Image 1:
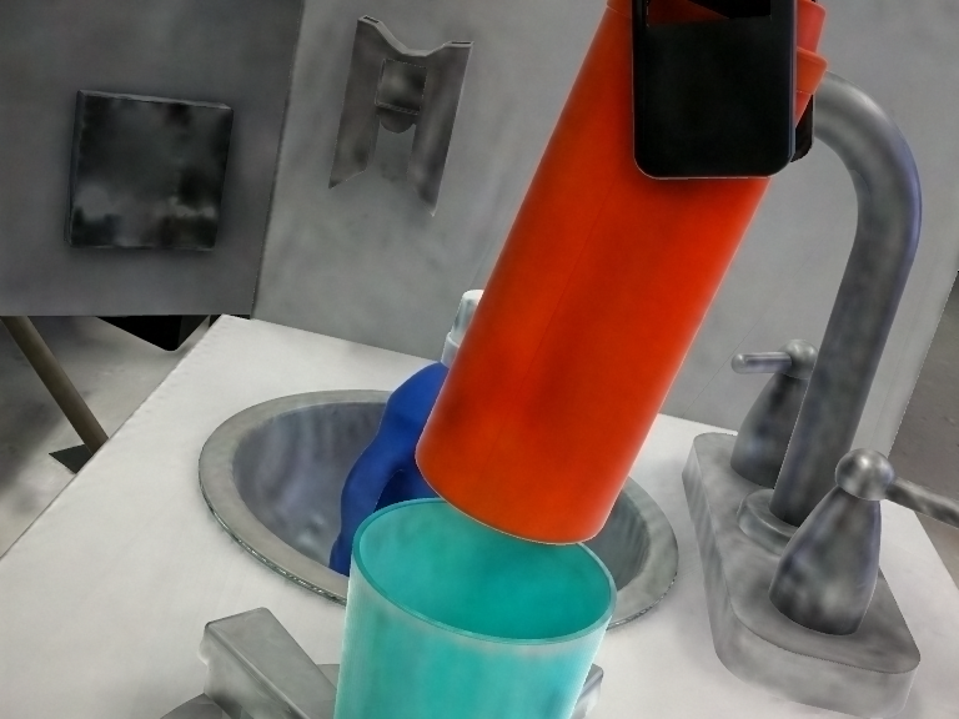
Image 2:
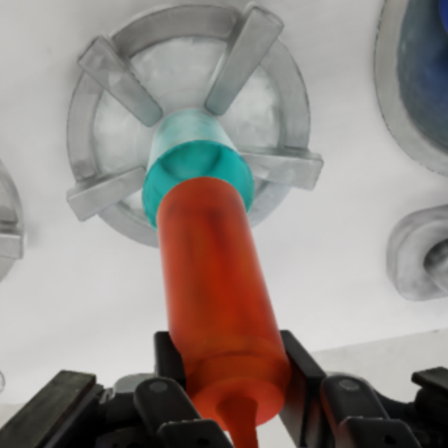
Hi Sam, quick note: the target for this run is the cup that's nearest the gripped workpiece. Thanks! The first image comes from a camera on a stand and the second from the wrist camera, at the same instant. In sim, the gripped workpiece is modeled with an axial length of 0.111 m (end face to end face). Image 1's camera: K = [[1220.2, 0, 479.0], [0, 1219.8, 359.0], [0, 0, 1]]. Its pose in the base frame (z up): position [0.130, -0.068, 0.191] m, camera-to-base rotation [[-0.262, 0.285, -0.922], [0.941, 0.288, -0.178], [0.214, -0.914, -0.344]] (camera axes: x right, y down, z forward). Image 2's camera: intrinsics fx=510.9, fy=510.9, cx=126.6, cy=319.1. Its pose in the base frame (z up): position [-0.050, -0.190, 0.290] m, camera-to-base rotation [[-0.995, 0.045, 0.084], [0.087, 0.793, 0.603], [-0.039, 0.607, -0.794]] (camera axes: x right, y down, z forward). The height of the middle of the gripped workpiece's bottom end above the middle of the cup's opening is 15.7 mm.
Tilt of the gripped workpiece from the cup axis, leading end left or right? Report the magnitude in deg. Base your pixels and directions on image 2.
1° left
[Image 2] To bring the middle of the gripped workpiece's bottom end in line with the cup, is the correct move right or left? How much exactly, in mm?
0.3 mm right
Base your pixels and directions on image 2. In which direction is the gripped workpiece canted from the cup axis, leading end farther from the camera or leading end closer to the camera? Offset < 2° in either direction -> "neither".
closer
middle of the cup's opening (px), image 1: [485, 563]
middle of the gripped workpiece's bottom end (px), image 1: [507, 489]
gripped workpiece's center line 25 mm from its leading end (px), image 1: [560, 365]
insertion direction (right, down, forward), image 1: [-0.21, 0.91, 0.34]
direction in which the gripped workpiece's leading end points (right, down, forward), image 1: [-0.35, 0.88, 0.33]
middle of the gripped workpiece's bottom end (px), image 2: [199, 214]
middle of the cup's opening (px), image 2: [197, 196]
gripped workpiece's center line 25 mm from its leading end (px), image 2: [207, 251]
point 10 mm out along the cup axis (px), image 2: [199, 206]
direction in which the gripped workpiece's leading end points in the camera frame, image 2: [-0.01, -0.71, 0.70]
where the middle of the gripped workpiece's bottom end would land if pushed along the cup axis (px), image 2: [197, 198]
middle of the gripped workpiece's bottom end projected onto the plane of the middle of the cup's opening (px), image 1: [488, 565]
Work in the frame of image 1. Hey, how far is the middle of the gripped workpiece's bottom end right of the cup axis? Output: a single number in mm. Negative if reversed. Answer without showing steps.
0.5
